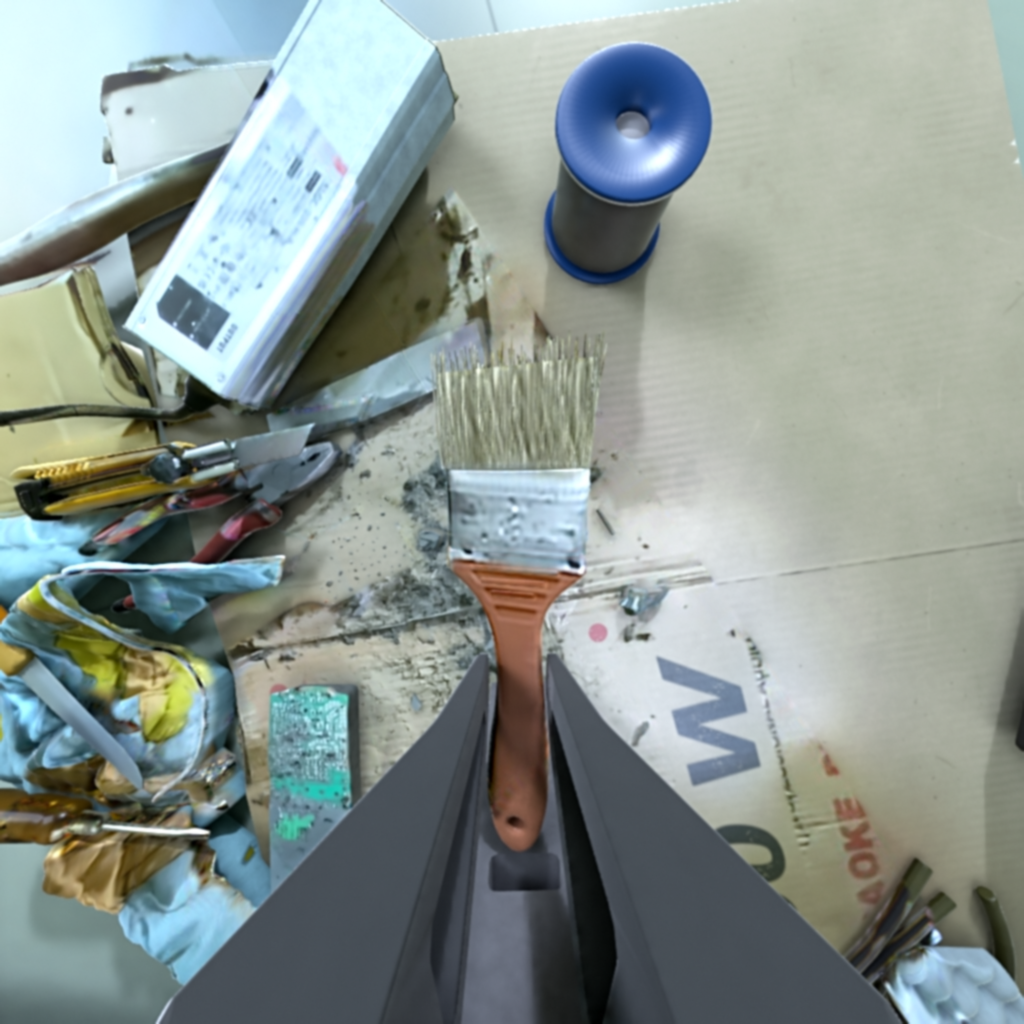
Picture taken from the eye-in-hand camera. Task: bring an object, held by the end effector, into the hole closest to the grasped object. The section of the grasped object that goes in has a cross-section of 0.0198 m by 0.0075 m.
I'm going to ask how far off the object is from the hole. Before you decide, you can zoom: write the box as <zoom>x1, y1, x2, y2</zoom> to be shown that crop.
<zoom>290, 590, 670, 970</zoom>
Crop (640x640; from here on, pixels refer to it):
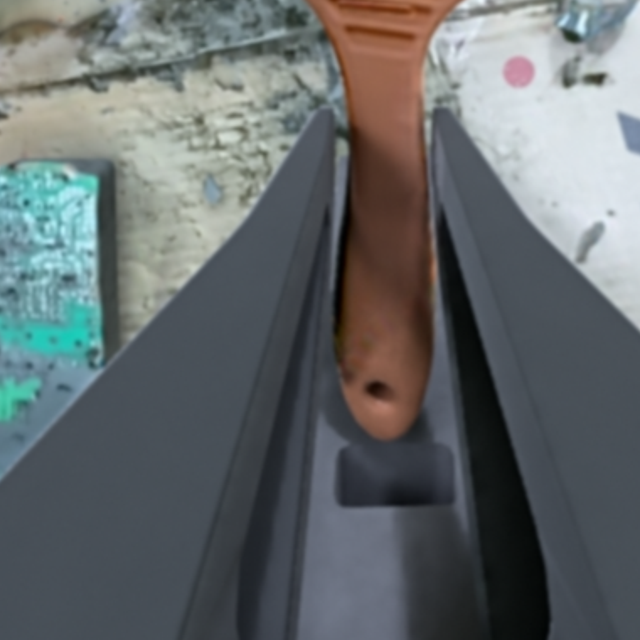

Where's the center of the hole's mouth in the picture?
[395, 473]

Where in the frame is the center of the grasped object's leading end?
[384, 423]

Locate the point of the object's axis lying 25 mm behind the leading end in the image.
[383, 317]

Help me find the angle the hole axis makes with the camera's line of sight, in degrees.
41.8

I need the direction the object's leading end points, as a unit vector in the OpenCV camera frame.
[0.01, 0.98, 0.17]

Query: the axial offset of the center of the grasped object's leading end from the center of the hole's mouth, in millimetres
4

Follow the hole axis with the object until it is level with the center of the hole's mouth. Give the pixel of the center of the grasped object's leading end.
[384, 445]

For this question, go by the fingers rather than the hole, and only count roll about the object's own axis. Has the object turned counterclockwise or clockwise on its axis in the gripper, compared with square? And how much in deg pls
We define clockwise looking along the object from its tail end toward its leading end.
11.8 degrees clockwise

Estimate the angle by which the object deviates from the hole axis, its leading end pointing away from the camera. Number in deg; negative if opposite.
9.6

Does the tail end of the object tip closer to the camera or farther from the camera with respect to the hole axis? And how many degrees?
9.6 degrees closer

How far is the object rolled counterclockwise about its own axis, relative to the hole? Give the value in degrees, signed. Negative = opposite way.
-12.6

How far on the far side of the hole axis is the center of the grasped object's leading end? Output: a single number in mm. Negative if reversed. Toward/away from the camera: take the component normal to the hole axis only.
5

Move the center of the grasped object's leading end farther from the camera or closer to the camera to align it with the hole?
Closer
